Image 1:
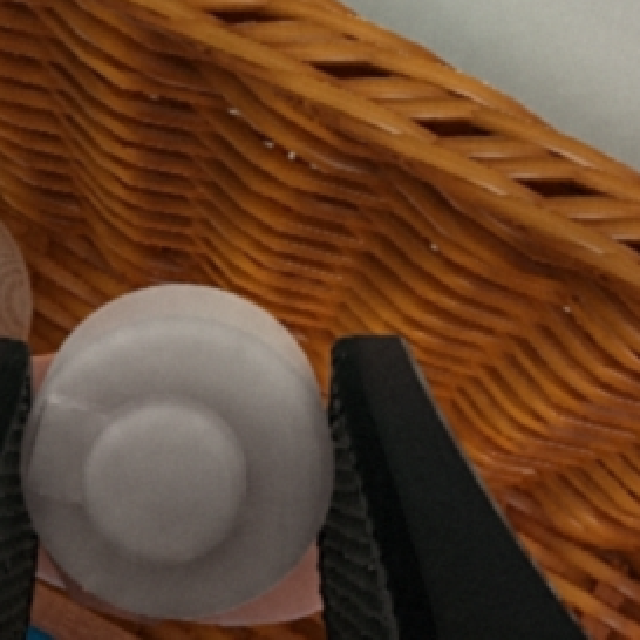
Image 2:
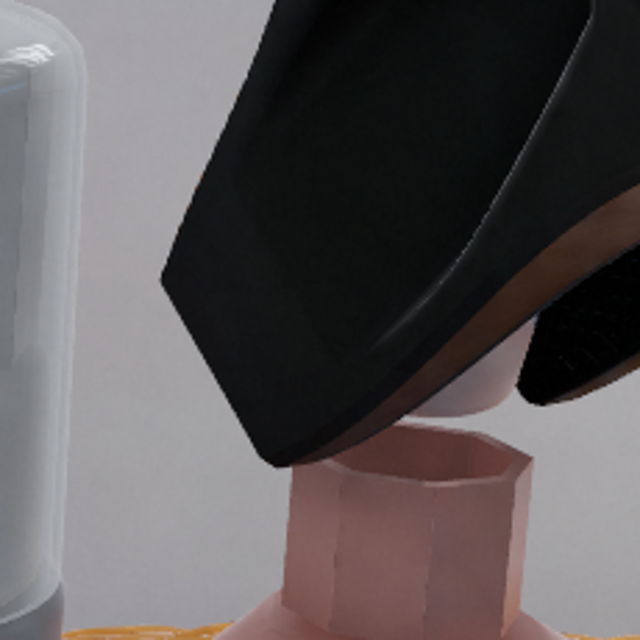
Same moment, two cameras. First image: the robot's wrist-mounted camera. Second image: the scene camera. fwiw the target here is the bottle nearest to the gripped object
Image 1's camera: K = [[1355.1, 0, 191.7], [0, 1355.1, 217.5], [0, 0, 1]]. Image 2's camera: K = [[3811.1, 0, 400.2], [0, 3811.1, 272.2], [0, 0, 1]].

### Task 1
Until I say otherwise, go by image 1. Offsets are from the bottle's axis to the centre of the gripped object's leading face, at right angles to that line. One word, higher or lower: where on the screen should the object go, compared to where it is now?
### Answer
lower

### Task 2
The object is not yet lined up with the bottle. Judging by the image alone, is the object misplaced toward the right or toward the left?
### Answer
Toward the right

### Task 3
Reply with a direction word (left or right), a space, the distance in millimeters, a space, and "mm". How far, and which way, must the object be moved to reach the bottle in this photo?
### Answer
left 3.9 mm

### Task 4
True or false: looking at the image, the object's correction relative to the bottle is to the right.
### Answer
False

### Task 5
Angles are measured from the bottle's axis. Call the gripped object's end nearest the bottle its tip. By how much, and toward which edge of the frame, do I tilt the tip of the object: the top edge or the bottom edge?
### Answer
15° toward the bottom edge

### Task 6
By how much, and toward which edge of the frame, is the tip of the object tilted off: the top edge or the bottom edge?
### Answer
15° toward the top edge
